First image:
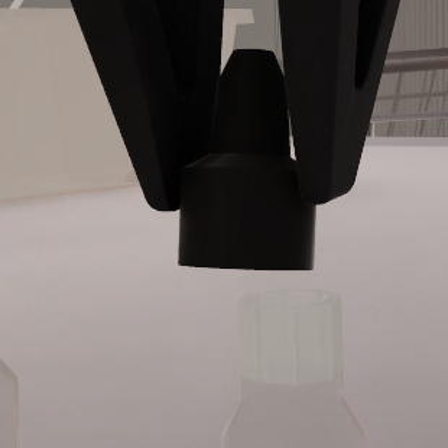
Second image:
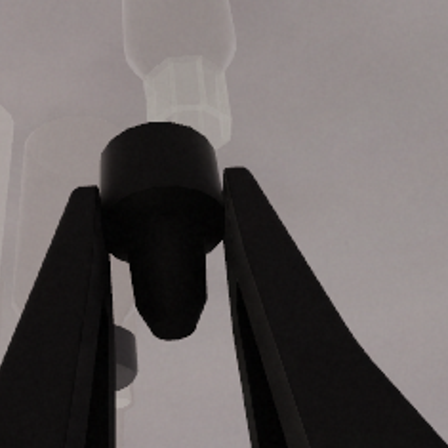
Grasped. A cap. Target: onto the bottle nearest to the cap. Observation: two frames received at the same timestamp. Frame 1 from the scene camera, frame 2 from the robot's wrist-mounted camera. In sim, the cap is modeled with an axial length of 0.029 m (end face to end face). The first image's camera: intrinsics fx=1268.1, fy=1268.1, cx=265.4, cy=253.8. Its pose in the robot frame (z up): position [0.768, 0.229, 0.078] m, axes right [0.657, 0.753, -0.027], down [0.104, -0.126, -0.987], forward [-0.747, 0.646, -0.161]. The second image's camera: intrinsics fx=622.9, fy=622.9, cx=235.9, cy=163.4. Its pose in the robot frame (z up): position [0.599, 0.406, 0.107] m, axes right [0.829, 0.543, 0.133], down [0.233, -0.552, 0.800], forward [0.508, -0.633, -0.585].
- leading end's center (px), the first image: [245, 268]
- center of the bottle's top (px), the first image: [288, 297]
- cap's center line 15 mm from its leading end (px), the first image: [248, 156]
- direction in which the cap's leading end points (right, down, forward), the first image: [-0.02, 1.00, 0.02]
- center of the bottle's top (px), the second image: [189, 133]
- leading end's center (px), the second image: [158, 165]
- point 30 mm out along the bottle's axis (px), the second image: [210, 309]
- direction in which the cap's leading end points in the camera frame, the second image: [-0.14, -0.70, 0.70]
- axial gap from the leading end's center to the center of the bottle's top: 4 mm
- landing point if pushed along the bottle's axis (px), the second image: [157, 143]
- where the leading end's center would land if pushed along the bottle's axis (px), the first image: [246, 299]
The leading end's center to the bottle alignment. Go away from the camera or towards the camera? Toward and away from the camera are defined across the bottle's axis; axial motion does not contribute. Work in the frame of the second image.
towards
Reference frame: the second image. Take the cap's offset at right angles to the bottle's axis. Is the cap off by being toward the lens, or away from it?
Away from the lens, 2 mm.
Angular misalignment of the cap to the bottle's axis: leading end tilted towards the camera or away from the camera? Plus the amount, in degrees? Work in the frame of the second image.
8.6 degrees away
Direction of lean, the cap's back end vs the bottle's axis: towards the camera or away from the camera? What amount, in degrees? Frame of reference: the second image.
8.6 degrees towards
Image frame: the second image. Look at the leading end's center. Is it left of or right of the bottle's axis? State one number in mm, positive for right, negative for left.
-5
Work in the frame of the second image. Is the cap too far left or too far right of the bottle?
left
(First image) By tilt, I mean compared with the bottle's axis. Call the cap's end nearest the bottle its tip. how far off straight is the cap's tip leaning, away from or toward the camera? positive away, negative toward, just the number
-8.1°
